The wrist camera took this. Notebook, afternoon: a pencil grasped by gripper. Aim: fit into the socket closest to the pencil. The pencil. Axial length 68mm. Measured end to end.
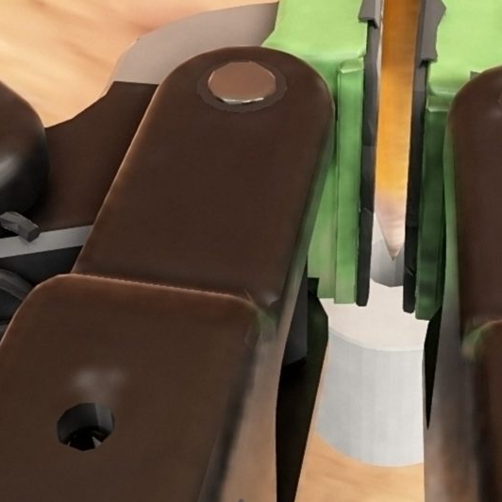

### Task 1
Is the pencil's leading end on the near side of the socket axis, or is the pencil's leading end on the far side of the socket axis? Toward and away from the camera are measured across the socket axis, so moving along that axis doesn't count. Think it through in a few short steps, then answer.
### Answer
Leading end at [392, 261], socket at [393, 262]
Gap along the axis ≈ 9.6 mm
Pushed straight in, it lands at [390, 305]
Its miss has a component of 43.9 px to the near side
Scale that way ≈ 5.92 px/mm
Offset = 43.9 / 5.92 = 7.4 mm
Final answer: Near side
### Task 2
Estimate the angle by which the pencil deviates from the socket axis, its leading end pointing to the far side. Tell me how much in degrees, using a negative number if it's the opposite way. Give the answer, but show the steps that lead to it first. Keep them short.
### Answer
If it were straight, the pencil would be seen about 38° from end-on
It's seen about 39° from end-on
Its rear end leans 39 - 38 = 1° to the far side, so its leading end points to the near side
Final answer: -1
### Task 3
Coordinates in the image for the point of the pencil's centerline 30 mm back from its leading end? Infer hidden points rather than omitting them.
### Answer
[403, 89]
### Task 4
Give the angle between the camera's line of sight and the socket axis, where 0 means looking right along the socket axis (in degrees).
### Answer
38°
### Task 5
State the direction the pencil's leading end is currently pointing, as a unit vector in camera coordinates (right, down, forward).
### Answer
[0.02, 0.73, 0.69]
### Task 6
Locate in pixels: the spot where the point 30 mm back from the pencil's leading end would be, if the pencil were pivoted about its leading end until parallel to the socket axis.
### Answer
[399, 92]
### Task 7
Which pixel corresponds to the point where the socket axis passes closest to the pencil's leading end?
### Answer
[395, 217]
